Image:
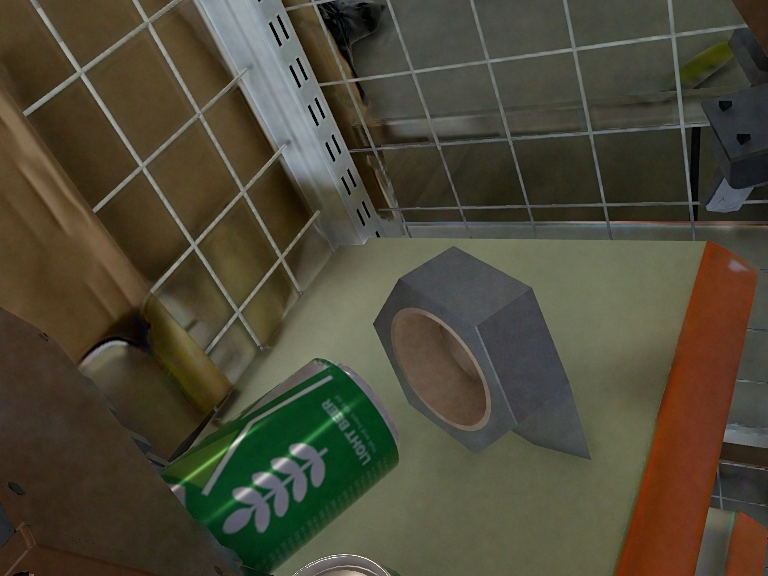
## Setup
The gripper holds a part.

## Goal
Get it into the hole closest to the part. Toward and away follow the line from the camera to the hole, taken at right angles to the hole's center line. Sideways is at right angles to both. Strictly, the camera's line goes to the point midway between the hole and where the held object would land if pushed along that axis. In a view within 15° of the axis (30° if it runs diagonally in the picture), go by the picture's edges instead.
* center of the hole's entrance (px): [437, 370]
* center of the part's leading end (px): [364, 404]
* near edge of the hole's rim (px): [466, 351]
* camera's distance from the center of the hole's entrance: 36.0 cm
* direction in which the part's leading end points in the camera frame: [0.74, -0.53, 0.41]
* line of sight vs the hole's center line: 61°
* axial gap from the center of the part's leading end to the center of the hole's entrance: 44 mm
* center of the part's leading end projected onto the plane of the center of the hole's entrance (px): [431, 358]
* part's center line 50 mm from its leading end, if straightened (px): [276, 465]
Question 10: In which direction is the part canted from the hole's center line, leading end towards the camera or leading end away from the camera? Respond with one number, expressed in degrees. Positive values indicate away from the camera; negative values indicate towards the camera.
-5
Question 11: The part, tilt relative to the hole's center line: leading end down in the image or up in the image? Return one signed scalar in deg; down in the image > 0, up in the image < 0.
-3
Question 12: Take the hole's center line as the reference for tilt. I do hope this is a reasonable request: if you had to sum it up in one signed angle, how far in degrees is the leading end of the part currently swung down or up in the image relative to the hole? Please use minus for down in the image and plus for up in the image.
+3°
